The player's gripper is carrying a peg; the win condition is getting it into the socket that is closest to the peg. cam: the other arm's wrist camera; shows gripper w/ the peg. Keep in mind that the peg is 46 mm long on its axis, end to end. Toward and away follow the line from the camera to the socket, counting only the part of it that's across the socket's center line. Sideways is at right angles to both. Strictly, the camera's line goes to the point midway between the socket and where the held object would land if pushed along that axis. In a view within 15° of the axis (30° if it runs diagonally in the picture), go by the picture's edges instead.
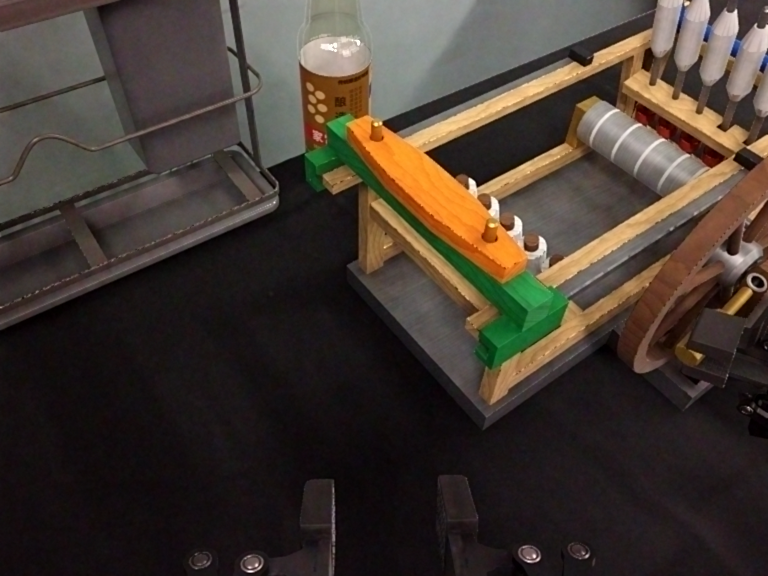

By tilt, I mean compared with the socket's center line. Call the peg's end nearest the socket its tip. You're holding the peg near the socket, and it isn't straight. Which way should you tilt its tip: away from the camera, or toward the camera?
away
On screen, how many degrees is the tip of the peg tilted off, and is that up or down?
7°, up
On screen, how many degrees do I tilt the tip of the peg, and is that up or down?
7°, down
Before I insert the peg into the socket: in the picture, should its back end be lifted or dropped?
Lifted
